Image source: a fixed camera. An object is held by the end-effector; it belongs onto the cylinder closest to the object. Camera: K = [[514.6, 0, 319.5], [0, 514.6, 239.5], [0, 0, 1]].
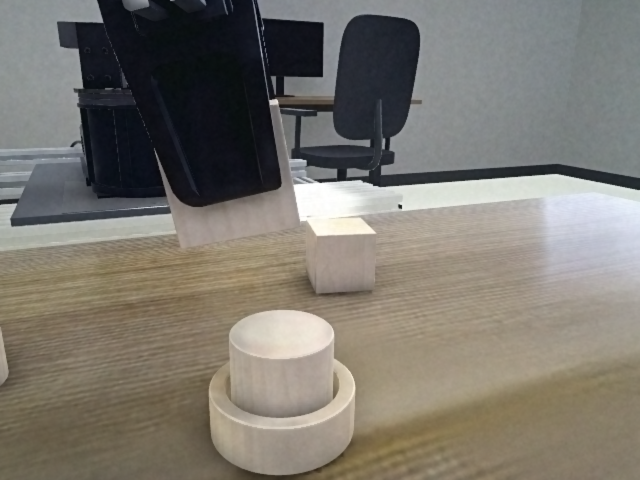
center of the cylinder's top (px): [281, 330]
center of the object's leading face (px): [244, 222]
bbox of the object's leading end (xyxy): [180, 200, 301, 250]
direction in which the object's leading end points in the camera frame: [0.16, 0.94, 0.31]
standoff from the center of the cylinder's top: 30 mm
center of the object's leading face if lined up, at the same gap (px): [281, 226]
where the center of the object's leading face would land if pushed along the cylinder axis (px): [247, 325]
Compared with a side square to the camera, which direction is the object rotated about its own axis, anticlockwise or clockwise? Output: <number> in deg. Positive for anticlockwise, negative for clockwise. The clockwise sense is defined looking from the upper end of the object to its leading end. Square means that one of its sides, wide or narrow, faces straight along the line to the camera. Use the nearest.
-6
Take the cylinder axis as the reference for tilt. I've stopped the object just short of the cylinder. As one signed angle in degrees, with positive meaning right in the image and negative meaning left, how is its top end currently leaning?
-10°
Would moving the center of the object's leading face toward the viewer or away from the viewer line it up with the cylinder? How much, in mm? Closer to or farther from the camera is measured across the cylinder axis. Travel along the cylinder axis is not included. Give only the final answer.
toward, 4 mm
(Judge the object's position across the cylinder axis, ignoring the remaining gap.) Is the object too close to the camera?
No.
